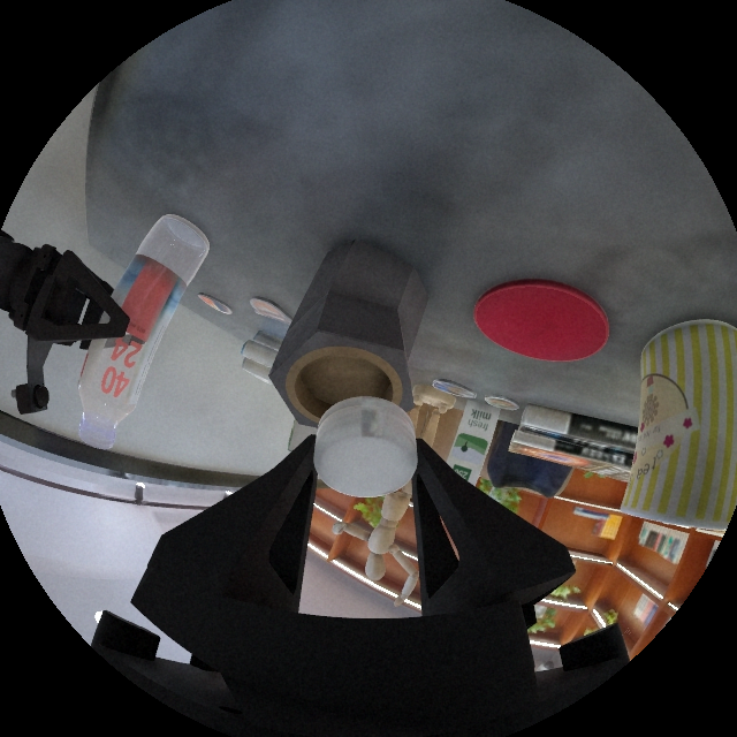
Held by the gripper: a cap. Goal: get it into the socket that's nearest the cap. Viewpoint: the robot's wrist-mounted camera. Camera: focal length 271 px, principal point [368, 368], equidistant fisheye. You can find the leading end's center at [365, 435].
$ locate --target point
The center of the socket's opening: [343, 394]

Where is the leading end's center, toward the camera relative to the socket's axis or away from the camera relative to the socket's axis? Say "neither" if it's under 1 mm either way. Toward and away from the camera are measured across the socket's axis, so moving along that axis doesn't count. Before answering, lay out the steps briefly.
Leading end at [365, 435], socket at [343, 394]
Gap along the axis ≈ 18.0 mm
Pushed straight in, it lands at [366, 404]
Its miss has a component of 8.8 px away from the camera
Scale that way ≈ 1.44 px/mm
Offset = 8.8 / 1.44 = 6.1 mm
Final answer: away

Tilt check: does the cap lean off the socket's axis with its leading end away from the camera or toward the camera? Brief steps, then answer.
If it were straight, the cap would be seen about 55° from end-on
It's seen about 41° from end-on
Its back end leans 55 - 41 = 14° toward the camera, so its leading end points away from the camera
Final answer: away

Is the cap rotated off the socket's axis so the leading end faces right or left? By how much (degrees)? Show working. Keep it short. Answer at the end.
Leading end at [365, 435]
20 mm back along its center line: [365, 469]
If it were straight, that would be at [365, 476]
The difference has a component of 0.7 px left
At about 2.61 px/mm, that's 0.7 / 2.61 = 0.3 mm
Its back end leans asin(0.3 / 20) = 1° that way, so its leading end points right
Final answer: right, 1°
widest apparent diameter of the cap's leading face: 96 px
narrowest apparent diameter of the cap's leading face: 72 px
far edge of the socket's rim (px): [343, 424]
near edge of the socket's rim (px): [344, 354]
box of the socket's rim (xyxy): [294, 354, 393, 424]
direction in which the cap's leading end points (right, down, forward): [0.00, -0.45, 0.89]
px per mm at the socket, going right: 2.2
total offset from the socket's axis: 12.6 mm
